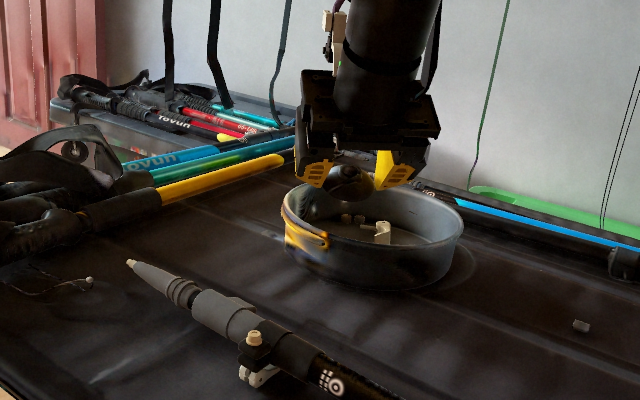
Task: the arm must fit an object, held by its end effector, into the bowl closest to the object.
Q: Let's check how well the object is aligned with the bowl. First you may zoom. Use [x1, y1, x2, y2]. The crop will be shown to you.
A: [150, 20, 530, 400]
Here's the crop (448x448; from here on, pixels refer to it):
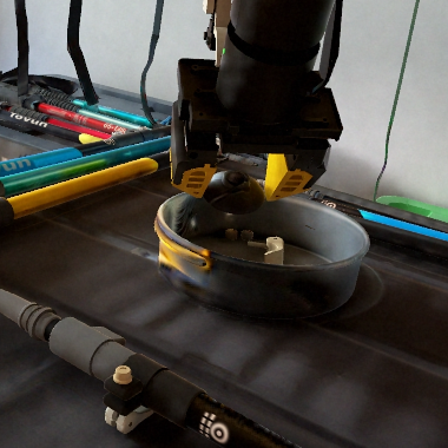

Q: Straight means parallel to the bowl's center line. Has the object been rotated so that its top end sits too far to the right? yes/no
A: yes

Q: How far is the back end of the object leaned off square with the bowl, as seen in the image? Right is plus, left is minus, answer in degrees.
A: 4°

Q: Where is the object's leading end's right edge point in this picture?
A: (264, 199)

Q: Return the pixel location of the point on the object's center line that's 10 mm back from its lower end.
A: (235, 183)

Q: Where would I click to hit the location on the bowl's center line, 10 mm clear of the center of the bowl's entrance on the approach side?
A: (265, 208)

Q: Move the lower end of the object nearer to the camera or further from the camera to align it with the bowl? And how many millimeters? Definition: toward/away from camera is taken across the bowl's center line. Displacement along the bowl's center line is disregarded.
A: Can't tell exactly from this view: probably between 24.0 mm nearer and 13.0 mm nearer. I'd look again from closer, or from another side.

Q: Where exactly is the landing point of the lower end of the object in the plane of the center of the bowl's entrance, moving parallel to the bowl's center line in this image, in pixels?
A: (231, 208)

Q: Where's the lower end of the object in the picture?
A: (233, 193)

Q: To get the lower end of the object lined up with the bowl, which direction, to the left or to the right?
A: right

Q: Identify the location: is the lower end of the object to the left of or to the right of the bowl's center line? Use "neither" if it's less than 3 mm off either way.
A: left

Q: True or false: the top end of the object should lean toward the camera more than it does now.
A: False

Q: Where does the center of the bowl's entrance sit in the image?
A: (263, 221)

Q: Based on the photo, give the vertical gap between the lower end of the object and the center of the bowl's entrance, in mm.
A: 12.2

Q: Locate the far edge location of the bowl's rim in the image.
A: (265, 190)

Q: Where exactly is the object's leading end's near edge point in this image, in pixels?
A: (229, 213)
